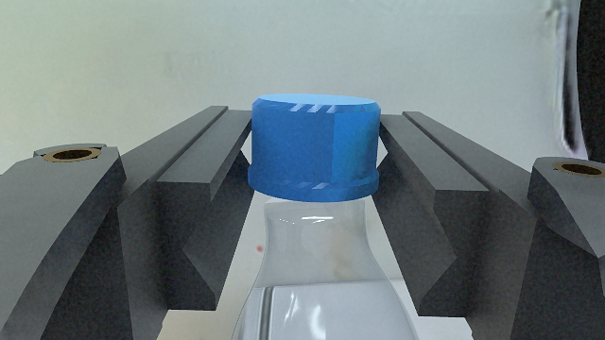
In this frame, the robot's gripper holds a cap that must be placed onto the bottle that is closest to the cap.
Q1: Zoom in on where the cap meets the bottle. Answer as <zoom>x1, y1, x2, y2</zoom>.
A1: <zoom>200, 70, 400, 270</zoom>
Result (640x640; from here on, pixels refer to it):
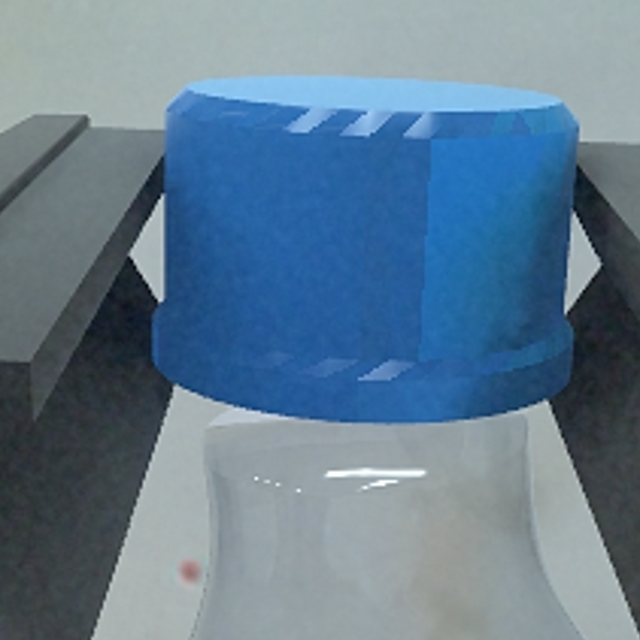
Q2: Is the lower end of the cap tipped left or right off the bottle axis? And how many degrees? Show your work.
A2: Lower end at (361, 356)
20 mm back along its center line: (372, 103)
If it were straight, that would be at (342, 103)
The difference has a component of 29.4 px right
At about 13.28 px/mm, that's 29.4 / 13.28 = 2.2 mm
Its back end leans asin(2.2 / 20) = 6° that way, so its lower end points left
Answer: left, 6°
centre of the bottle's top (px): (364, 424)
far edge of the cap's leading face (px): (357, 306)
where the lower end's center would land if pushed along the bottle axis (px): (366, 422)
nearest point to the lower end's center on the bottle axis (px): (359, 358)
